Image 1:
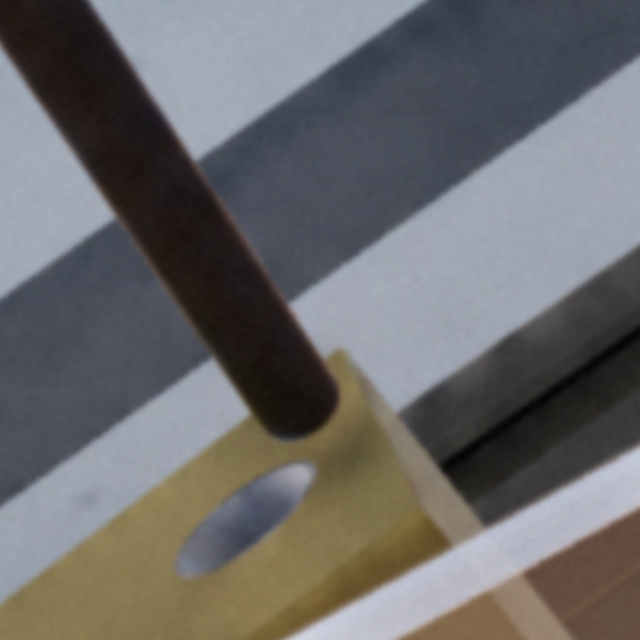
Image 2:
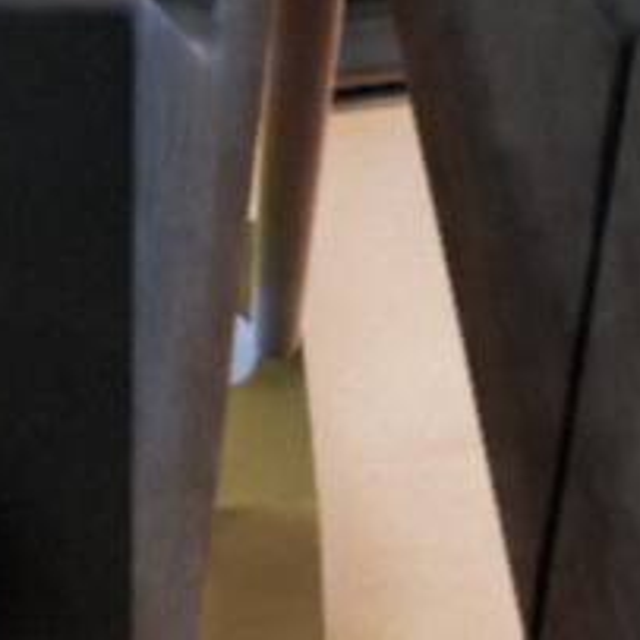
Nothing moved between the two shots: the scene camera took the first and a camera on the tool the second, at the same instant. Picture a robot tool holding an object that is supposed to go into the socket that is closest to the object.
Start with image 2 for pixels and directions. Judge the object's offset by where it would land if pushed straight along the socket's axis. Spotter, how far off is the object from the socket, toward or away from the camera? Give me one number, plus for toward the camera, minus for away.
+1.4 mm
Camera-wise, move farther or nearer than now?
Farther
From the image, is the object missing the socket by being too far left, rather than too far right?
No
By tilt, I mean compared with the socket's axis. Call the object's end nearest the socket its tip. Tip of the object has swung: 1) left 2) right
1
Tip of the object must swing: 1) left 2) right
2
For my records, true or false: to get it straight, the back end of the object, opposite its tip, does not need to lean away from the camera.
False
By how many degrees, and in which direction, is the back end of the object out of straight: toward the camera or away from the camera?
1.9°, toward the camera
